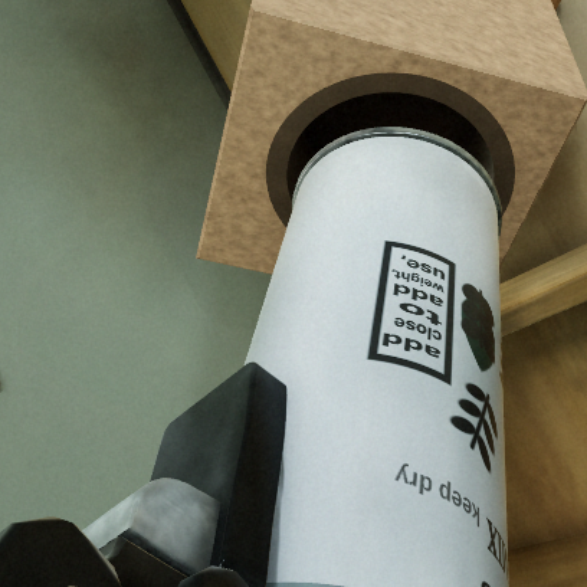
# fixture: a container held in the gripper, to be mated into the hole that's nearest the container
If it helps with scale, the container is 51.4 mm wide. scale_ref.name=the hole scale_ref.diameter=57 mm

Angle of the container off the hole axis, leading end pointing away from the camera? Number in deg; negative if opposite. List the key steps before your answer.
Leading end at [396, 215]
50 mm back along its center line: [374, 371]
If it were straight, that would be at [399, 376]
The difference has a component of 3.8 px nearer to the camera
At about 3.37 px/mm, that's 3.8 / 3.37 = 1.1 mm
Its tail end leans asin(1.1 / 50) = 1° that way, so its leading end points further from the camera
Final answer: 1

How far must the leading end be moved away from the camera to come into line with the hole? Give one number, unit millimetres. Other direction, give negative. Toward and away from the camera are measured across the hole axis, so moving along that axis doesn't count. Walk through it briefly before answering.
Leading end at [396, 215], hole at [390, 181]
Gap along the axis ≈ 23.5 mm
Pushed straight in, it lands at [395, 160]
Its miss has a component of 21.8 px nearer to the camera
Scale that way ≈ 2.96 px/mm
Offset = 21.8 / 2.96 = 7.4 mm
Final answer: 7.4

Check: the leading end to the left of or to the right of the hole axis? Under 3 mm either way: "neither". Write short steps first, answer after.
Leading end at [396, 215], hole at [390, 181]
Gap along the axis ≈ 23.5 mm
Pushed straight in, it lands at [395, 160]
Its miss has a component of 5.5 px to the right
Scale that way ≈ 3.67 px/mm
Offset = 5.5 / 3.67 = 1.5 mm
Final answer: neither

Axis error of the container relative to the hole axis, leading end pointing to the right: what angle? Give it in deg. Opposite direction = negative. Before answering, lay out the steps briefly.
Leading end at [396, 215]
50 mm back along its center line: [374, 371]
If it were straight, that would be at [399, 376]
The difference has a component of 24.3 px to the left
At about 5.1 px/mm, that's 24.3 / 5.1 = 4.8 mm
Its tail end leans asin(4.8 / 50) = 6° that way, so its leading end points to the right
Final answer: 6
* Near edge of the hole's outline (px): [388, 92]
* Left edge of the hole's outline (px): [287, 183]
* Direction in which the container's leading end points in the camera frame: [0.10, -0.57, 0.82]
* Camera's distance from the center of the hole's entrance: 22.1 cm
